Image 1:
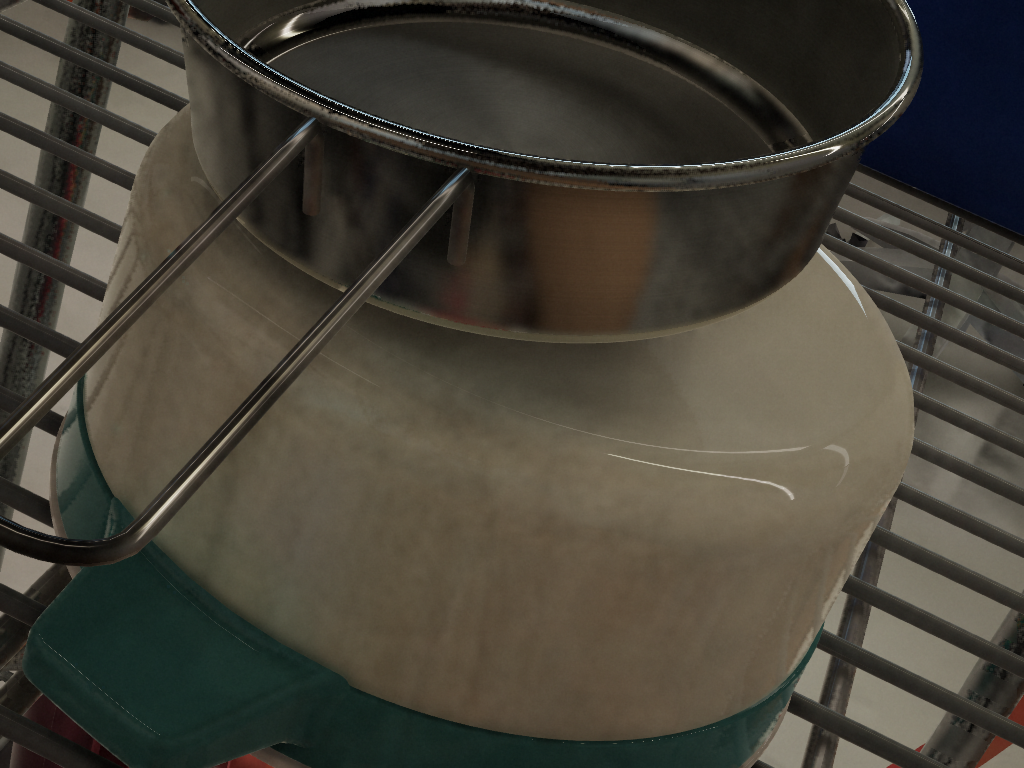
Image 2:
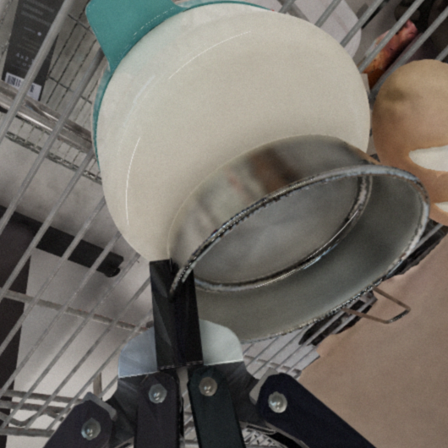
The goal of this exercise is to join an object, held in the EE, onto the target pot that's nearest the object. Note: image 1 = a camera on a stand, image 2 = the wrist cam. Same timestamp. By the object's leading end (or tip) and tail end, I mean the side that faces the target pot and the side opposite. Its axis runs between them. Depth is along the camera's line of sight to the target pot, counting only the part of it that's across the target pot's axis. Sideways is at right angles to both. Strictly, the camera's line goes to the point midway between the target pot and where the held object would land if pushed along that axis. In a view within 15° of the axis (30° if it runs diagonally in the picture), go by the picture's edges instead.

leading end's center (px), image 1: (512,161)
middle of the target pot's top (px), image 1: (558,235)
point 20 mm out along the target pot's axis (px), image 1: (605,117)
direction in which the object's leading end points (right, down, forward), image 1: [-0.15, 0.78, 0.61]
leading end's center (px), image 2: (267,222)
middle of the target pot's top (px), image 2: (251,181)
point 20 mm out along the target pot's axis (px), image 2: (271,205)
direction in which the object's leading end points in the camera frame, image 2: [-0.29, -0.72, 0.63]
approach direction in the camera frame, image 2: [-0.27, -0.57, 0.77]
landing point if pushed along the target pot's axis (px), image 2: (255,206)
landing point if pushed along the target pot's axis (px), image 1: (483,238)
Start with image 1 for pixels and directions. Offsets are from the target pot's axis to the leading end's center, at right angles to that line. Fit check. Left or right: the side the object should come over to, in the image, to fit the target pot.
Right
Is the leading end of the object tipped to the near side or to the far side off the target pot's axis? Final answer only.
far side
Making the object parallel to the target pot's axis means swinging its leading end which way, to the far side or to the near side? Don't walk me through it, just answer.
near side
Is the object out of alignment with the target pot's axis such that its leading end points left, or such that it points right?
right
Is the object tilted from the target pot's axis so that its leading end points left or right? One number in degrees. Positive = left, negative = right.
-9
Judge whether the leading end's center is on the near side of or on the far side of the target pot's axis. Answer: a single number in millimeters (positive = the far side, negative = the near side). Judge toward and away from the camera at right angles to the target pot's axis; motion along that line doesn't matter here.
-9.7
